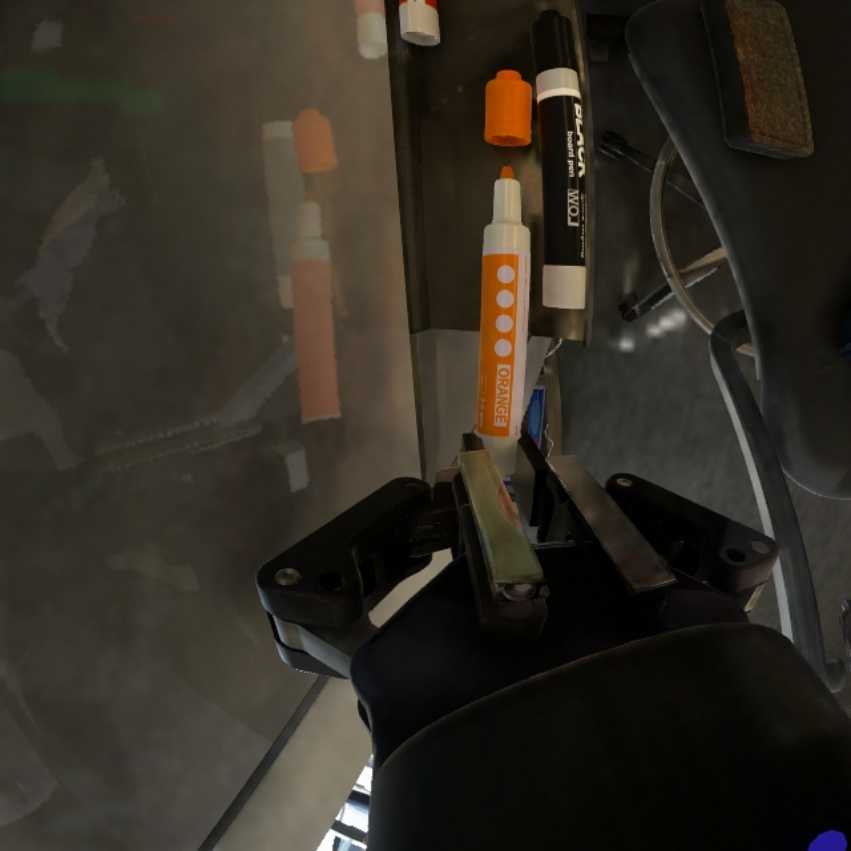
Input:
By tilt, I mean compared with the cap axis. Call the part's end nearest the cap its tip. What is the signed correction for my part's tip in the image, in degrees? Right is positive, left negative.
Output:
2°
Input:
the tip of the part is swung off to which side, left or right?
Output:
left
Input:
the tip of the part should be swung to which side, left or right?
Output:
right
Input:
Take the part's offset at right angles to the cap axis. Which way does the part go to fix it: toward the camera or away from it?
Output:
Away from the camera, 7.0 mm.
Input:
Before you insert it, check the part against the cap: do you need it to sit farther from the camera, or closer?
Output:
Farther
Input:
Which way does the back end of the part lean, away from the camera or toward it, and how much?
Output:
Toward the camera, 10 degrees.
